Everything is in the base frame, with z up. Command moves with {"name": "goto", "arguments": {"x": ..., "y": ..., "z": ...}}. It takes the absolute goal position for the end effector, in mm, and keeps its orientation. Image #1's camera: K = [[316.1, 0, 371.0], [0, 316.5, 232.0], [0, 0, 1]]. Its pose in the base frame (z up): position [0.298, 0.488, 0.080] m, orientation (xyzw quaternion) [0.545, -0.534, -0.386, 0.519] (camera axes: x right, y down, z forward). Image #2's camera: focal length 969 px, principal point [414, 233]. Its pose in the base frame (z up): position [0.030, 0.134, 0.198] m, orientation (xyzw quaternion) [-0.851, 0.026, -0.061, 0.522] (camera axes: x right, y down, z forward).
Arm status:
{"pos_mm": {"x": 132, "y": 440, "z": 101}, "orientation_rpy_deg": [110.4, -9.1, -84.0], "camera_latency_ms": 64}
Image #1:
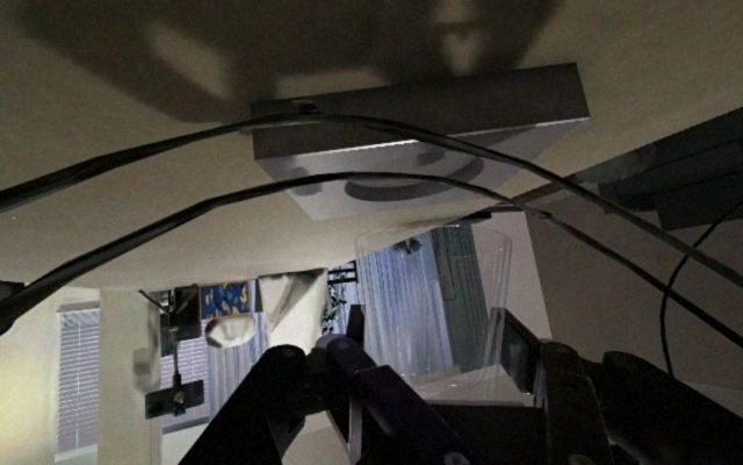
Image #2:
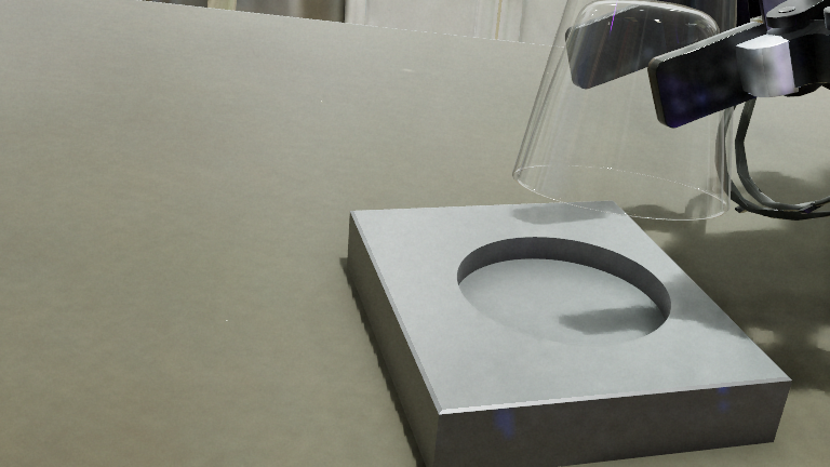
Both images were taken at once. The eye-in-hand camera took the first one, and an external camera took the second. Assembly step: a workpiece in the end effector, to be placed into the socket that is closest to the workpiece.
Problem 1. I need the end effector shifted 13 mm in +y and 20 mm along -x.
{"name": "goto", "arguments": {"x": 112, "y": 453, "z": 101}}
